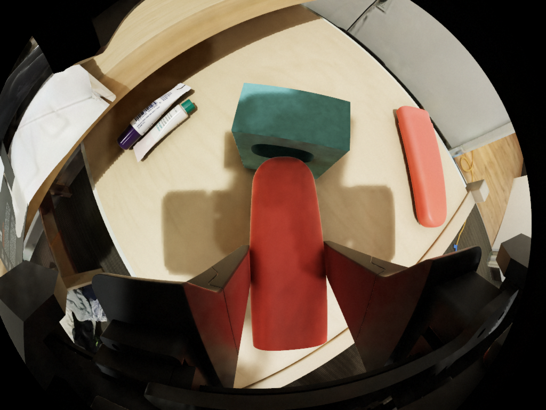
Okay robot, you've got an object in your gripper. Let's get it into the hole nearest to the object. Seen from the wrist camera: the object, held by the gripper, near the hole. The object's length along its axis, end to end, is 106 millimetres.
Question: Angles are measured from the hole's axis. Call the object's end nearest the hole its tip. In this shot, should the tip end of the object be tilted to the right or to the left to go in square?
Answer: It should be tilted to the right.
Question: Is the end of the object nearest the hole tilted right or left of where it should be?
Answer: left
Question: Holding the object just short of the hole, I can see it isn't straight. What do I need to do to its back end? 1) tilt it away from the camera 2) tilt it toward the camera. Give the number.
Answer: 1
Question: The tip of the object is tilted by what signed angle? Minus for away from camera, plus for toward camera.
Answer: -4°
